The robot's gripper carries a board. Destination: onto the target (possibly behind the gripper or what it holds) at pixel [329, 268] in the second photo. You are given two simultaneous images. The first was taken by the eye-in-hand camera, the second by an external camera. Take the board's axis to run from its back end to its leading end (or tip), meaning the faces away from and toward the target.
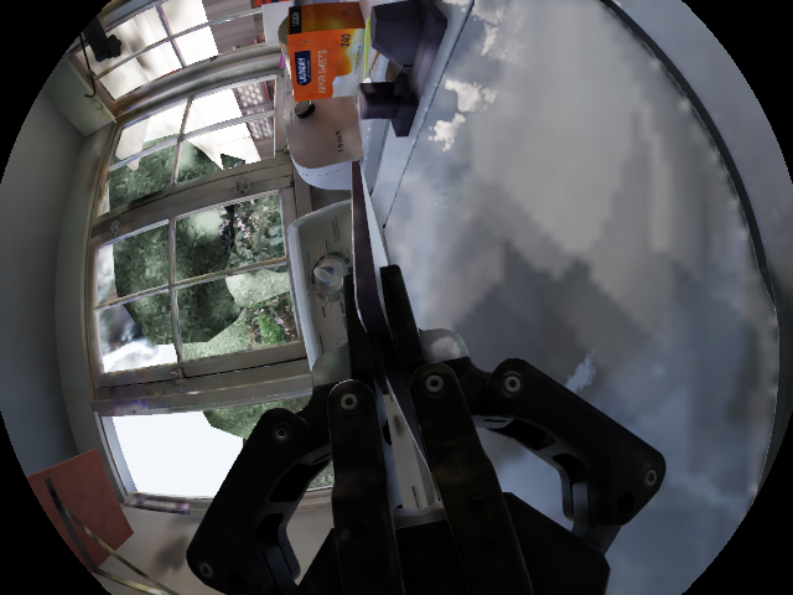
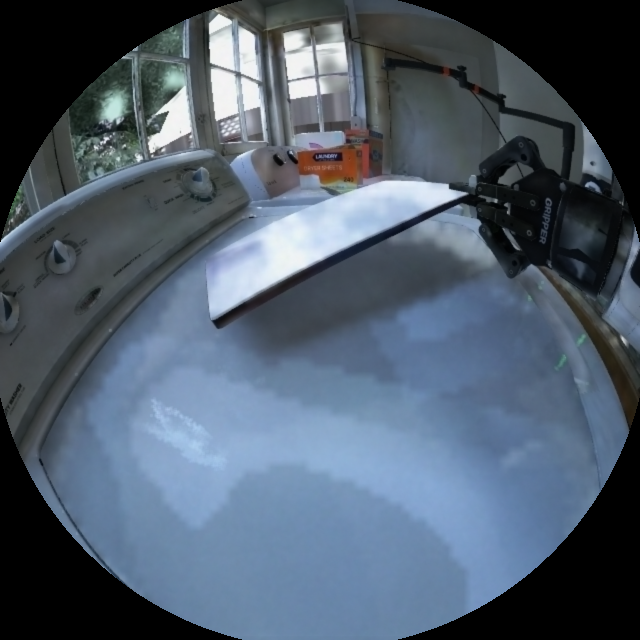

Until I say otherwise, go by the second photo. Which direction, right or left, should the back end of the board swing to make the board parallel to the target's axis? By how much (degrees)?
right, 13 degrees

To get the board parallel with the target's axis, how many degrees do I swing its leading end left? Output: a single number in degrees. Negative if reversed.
13

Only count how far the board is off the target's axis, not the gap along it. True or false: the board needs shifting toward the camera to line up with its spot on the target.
True

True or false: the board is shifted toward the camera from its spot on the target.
False
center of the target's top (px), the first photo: [458, 388]
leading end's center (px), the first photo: [410, 359]
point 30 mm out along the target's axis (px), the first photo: [426, 397]
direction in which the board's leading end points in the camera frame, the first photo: [0.97, -0.24, -0.02]
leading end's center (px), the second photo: [342, 217]
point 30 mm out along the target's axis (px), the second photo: [327, 237]
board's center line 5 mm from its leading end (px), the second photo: [341, 213]
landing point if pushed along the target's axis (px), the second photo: [343, 252]
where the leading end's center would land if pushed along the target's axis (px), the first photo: [454, 348]

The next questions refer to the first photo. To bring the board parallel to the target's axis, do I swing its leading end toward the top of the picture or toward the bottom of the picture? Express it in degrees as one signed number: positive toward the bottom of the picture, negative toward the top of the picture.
-1

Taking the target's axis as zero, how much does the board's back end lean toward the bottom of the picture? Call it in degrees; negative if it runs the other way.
-1

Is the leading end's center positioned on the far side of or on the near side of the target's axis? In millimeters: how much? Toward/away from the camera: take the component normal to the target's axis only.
near side, 15 mm
